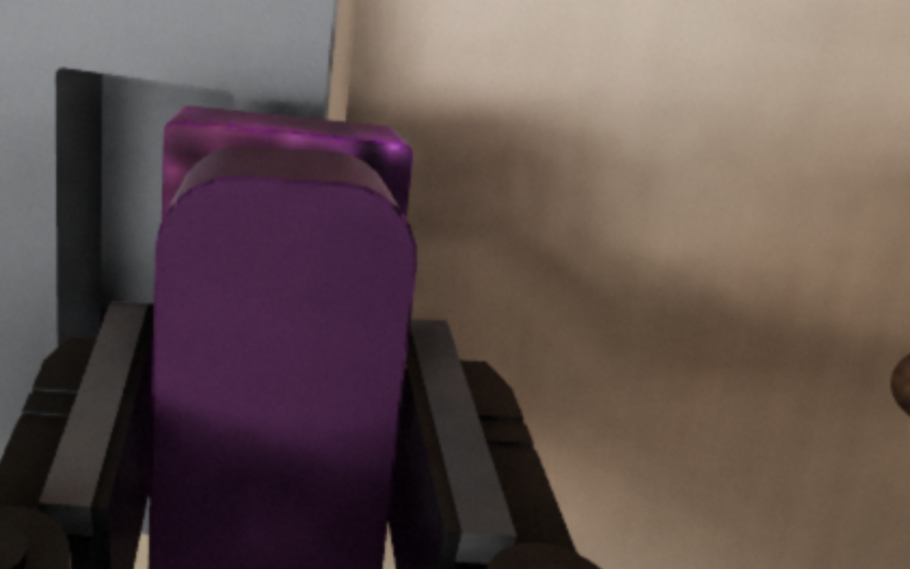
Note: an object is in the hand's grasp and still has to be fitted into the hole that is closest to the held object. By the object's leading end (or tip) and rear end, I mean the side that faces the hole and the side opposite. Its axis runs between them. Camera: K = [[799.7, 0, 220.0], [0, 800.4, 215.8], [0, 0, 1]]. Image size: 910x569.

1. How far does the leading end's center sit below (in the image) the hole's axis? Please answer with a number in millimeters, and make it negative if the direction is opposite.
2.7

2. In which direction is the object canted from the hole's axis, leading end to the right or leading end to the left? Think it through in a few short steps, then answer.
Leading end at (273, 321)
30 mm back along its center line: (272, 417)
If it were straight, that would be at (223, 415)
The difference has a component of 48.4 px to the right
At about 8.18 px/mm, that's 48.4 / 8.18 = 5.9 mm
Its rear end leans asin(5.9 / 30) = 11° that way, so its leading end points to the left
Answer: Left

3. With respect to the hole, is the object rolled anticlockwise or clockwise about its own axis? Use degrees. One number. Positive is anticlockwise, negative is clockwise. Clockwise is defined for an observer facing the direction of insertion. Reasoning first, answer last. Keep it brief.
Across its leading end, its midline runs from (171, 314) to (376, 327)
Matched to the hole, that would run from (171, 312) to (376, 329)
So it's rolled about 1° anticlockwise
Answer: 1
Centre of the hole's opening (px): (137, 258)
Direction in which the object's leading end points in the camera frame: [0.07, -0.26, 0.96]
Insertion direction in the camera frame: [0.26, -0.26, 0.93]
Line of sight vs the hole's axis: 28 degrees
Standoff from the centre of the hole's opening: 15.6 mm
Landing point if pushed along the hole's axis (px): (291, 286)
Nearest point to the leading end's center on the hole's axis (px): (103, 287)
